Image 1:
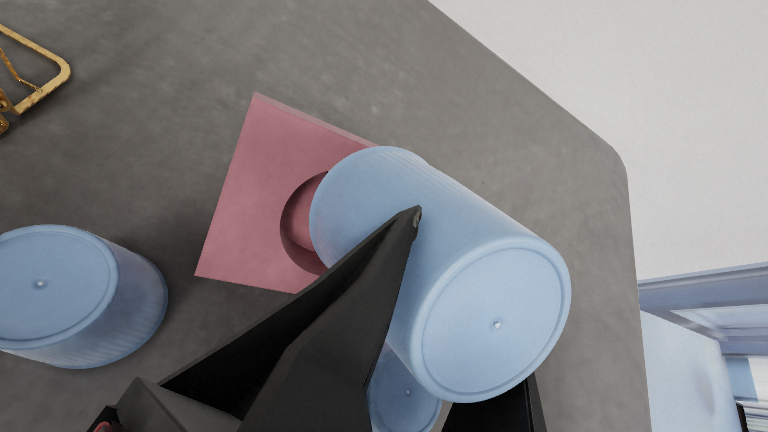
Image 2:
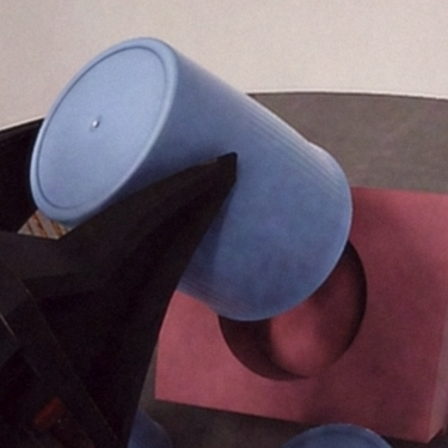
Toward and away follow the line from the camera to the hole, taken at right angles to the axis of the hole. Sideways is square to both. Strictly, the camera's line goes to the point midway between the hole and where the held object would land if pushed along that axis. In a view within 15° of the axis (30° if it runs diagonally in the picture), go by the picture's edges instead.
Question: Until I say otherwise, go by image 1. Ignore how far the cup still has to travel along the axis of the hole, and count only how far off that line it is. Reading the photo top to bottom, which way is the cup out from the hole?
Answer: Toward the top
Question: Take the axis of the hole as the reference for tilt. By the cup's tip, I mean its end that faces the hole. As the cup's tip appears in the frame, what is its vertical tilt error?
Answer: Tip tilted down
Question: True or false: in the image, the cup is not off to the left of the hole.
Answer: True
